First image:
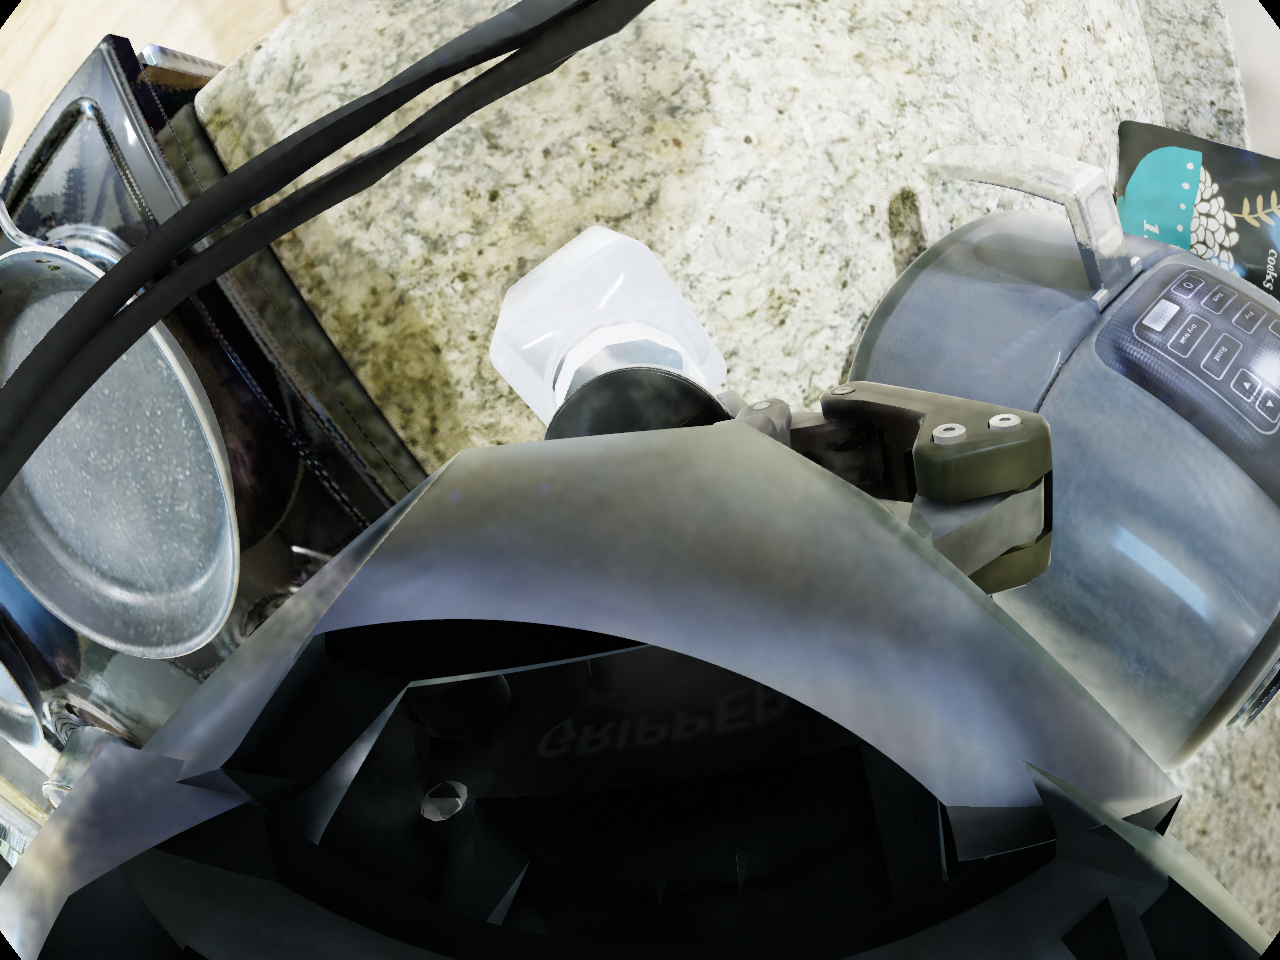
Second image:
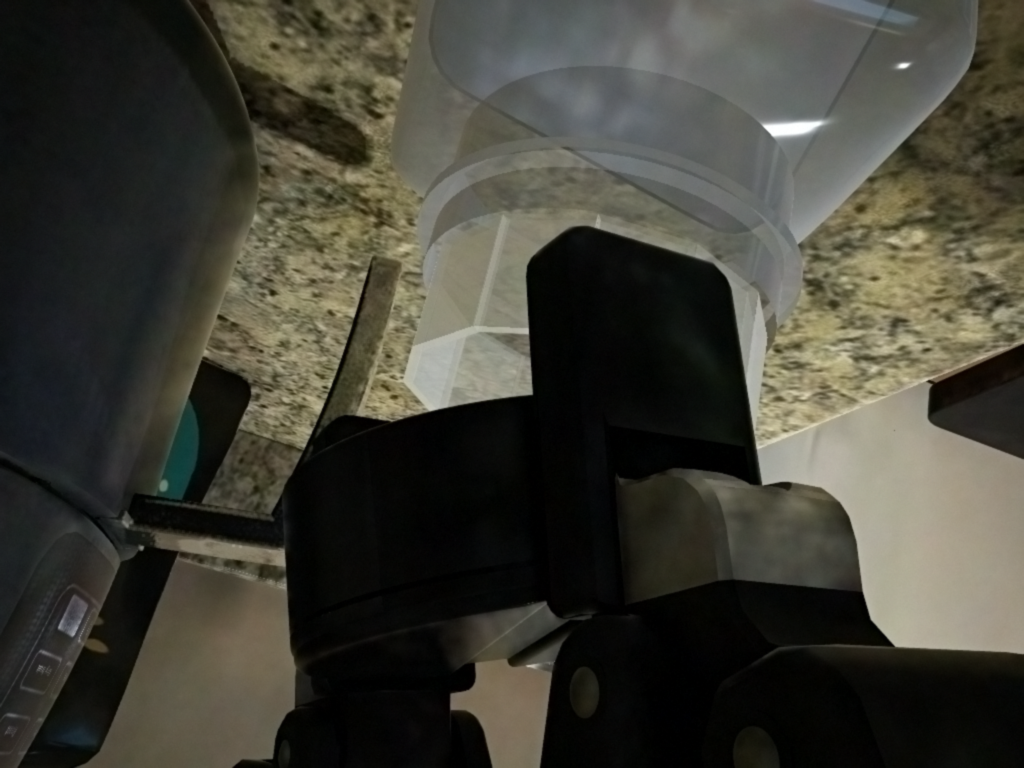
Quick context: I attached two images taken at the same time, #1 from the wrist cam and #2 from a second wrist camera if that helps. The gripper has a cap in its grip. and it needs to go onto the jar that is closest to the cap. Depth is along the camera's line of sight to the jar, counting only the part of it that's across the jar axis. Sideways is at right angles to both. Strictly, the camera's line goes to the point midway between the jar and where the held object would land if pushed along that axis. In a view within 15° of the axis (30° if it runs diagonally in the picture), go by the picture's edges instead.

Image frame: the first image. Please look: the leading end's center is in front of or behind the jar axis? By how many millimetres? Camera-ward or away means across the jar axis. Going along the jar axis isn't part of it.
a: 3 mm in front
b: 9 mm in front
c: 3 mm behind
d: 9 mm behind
d
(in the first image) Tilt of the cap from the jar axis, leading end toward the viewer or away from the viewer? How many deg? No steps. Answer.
Away, 19.3°
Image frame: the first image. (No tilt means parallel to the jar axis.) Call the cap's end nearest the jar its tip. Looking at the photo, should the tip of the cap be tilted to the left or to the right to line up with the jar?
To the left.
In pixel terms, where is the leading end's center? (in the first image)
[644, 455]
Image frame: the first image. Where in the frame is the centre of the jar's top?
[634, 409]
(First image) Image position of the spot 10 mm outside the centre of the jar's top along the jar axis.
[640, 422]
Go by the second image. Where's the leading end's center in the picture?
[503, 472]
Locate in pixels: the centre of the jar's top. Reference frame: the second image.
[574, 412]
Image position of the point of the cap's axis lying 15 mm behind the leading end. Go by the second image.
[521, 594]
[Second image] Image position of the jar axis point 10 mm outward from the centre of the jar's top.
[559, 482]
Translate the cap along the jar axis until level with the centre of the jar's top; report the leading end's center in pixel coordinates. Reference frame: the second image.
[524, 382]
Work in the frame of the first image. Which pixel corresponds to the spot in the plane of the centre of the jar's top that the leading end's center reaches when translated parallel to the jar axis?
[637, 437]
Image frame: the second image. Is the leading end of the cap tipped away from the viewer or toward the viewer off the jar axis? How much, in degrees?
Toward, 0.8°
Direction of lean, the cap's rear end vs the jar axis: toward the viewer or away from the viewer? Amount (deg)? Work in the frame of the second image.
Away, 0.8°
